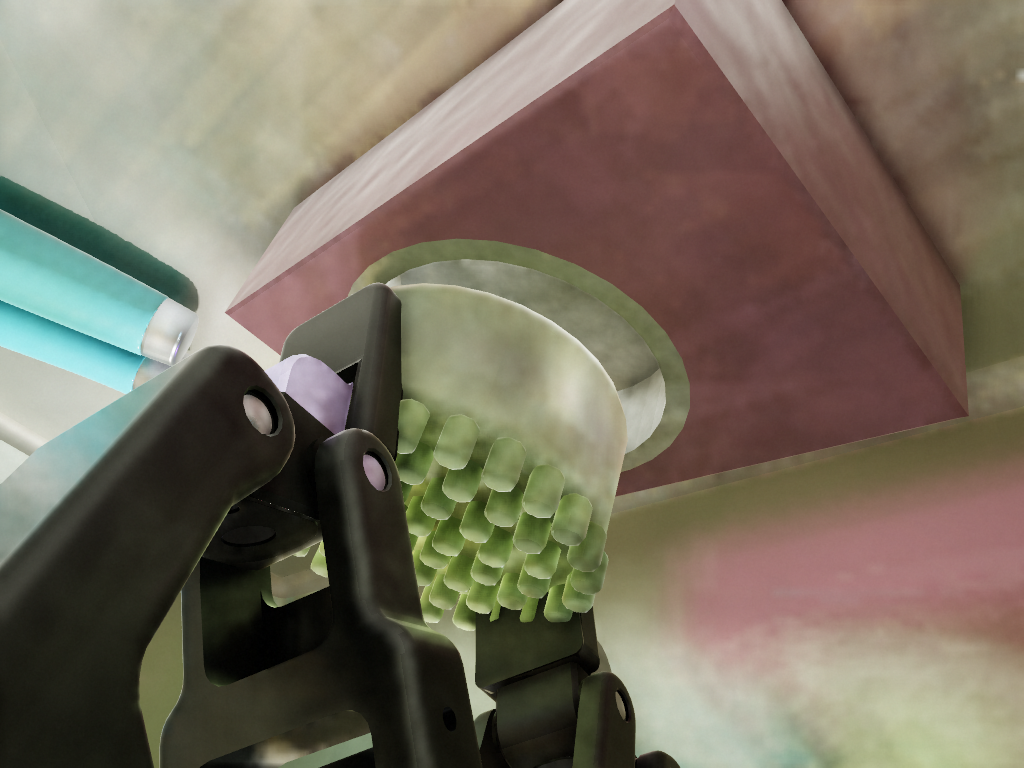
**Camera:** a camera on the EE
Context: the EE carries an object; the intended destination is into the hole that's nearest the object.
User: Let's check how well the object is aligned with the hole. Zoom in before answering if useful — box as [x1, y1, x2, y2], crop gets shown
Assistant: [150, 50, 750, 650]
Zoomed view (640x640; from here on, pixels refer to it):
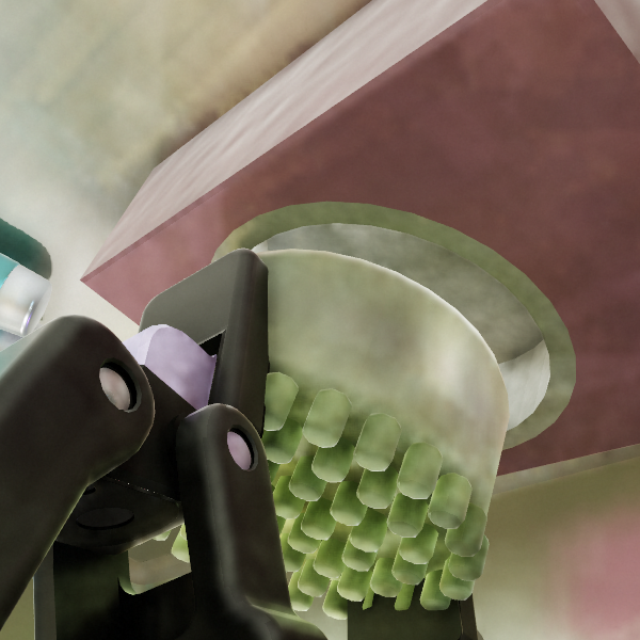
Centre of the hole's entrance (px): x=384, y=348
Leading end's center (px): x=346, y=364
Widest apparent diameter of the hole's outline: 332 px
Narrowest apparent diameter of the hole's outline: 201 px
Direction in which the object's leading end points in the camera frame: [0.26, -0.74, 0.61]
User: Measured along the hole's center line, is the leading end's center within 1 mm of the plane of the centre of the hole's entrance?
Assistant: No
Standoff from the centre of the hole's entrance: 9 mm
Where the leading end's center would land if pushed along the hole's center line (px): x=360, y=327
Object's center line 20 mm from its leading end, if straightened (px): x=311, y=455
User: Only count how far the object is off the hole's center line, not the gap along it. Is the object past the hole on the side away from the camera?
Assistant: No
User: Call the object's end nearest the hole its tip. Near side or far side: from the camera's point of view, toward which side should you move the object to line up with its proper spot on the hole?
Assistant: Far side
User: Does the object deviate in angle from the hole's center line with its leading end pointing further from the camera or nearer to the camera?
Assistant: Further
